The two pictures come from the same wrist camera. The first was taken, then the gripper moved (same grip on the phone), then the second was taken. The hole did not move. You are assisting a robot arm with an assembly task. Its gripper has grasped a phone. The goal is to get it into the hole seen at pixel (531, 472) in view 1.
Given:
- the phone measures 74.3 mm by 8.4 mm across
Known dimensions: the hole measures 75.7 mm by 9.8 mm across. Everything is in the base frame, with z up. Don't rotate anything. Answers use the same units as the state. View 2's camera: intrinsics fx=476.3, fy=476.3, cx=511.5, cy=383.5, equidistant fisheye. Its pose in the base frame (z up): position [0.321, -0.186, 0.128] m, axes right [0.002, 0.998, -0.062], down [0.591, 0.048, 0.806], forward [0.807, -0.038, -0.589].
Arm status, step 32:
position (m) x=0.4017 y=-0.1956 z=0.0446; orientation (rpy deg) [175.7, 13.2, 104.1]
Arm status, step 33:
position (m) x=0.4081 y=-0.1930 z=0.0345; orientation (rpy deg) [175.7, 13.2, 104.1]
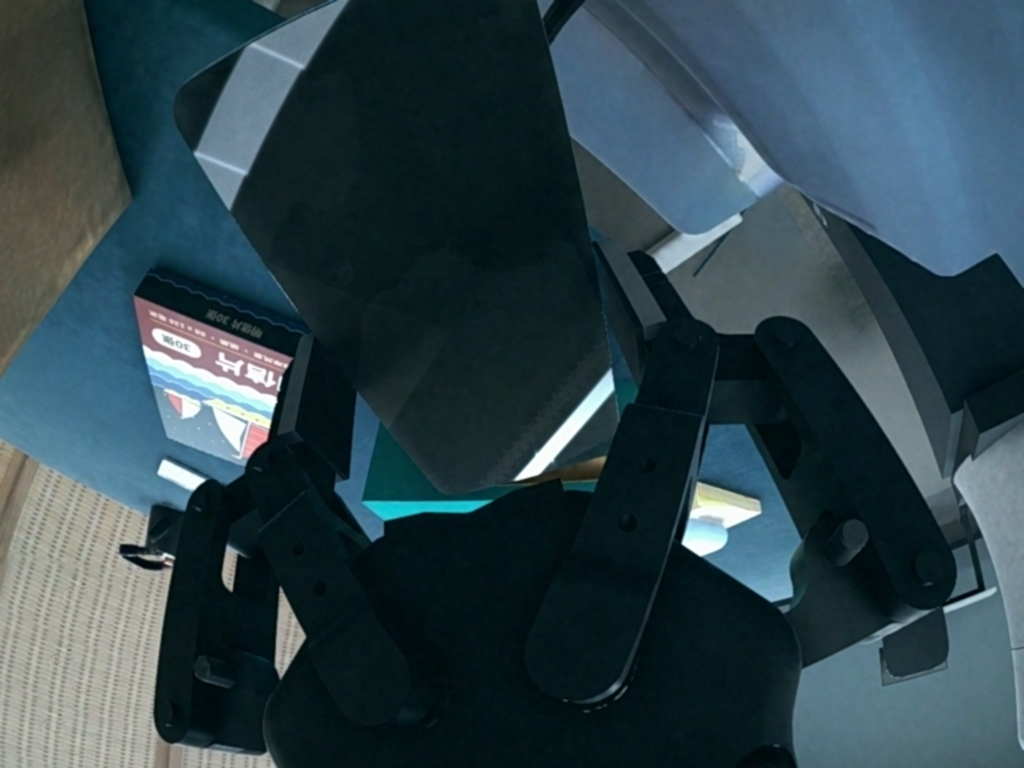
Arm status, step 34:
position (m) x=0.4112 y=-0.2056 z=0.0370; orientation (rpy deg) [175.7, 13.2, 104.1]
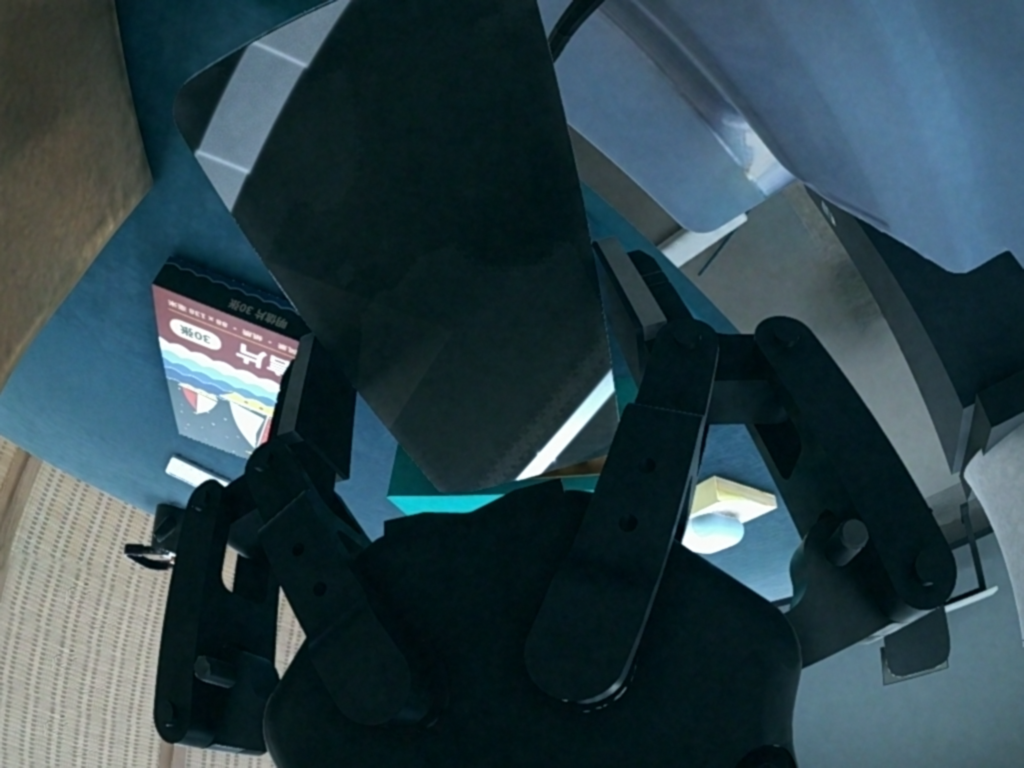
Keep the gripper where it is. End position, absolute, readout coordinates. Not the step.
x=0.4112 y=-0.2056 z=0.0370

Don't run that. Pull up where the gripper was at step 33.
x=0.4081 y=-0.1930 z=0.0345
